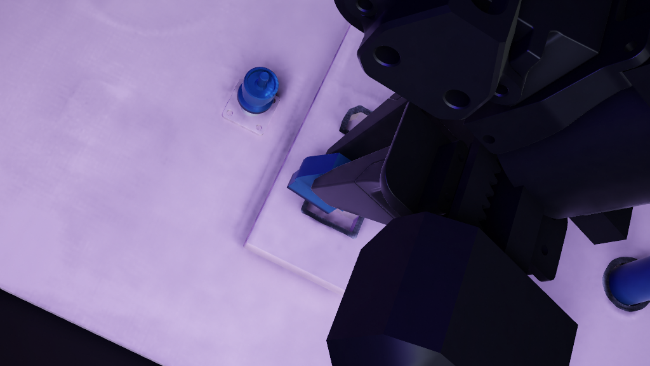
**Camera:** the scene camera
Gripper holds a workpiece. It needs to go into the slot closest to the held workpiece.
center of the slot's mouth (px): (333, 212)
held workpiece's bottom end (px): (310, 194)
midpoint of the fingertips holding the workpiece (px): (327, 183)
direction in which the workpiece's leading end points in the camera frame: [-0.49, 0.33, 0.81]
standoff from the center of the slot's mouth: 8 mm
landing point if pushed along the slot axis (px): (306, 199)
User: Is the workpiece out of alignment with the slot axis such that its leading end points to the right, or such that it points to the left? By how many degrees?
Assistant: 16.5 deg left
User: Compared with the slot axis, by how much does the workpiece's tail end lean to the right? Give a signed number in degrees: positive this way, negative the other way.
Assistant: 16.5
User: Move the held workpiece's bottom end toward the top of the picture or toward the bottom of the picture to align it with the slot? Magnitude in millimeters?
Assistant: 4 mm down
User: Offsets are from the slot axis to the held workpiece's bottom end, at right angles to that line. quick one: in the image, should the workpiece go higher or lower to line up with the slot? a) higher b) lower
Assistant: b
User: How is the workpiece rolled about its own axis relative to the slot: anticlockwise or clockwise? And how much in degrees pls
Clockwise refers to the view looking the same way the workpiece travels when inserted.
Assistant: 1.4 deg clockwise
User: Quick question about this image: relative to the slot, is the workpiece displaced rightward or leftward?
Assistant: It's displaced leftward.
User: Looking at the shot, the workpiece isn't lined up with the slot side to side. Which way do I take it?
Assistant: Right
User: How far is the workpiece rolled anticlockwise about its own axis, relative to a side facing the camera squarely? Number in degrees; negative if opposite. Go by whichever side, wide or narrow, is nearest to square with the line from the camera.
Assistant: 27.4
